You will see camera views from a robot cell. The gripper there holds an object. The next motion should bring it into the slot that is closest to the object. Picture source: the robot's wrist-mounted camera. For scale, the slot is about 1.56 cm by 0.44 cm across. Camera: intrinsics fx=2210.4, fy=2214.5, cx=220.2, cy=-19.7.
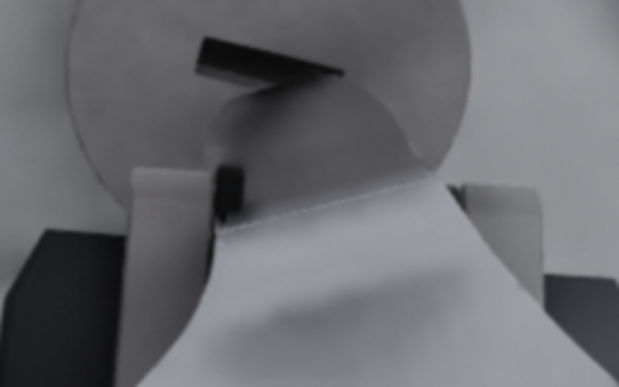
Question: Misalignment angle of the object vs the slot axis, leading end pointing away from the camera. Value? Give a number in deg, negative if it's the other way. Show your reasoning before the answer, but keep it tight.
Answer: Leading end at (280, 101)
50 mm back along its center line: (292, 141)
If it were straight, that would be at (338, 276)
The difference has a component of 136.6 px toward the camera
At about 11.28 px/mm, that's 136.6 / 11.28 = 12.1 mm
Its rear end leans asin(12.1 / 50) = 14° that way, so its leading end points away from the camera
Final answer: 14
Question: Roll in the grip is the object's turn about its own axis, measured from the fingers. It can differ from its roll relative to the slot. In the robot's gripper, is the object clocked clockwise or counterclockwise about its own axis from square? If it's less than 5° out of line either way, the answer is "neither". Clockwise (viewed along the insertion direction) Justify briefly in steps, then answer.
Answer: Across its leading end, its midline runs from (239, 111) to (322, 91)
Square in the fingers, that would run from (238, 98) to (323, 104)
So it's rolled about 19° counterclockwise
Final answer: counterclockwise
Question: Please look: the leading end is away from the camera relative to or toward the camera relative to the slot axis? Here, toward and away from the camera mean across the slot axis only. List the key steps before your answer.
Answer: Leading end at (280, 101), slot at (269, 72)
Gap along the axis ≈ 1.3 mm
Pushed straight in, it lands at (279, 97)
Its miss has a component of 27.4 px away from the camera
Scale that way ≈ 9.01 px/mm
Offset = 27.4 / 9.01 = 3.0 mm
Final answer: away
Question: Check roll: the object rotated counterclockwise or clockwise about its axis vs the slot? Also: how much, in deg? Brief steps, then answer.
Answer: Across its leading end, its midline runs from (239, 111) to (322, 91)
Matched to the slot, that would run from (240, 90) to (321, 112)
So it's rolled about 29° counterclockwise
Final answer: 29° counterclockwise
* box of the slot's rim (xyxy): [193, 35, 345, 108]
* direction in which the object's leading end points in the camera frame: [0.01, -0.01, 1.00]
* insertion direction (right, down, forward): [-0.07, -0.24, 0.97]
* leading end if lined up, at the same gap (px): (270, 75)
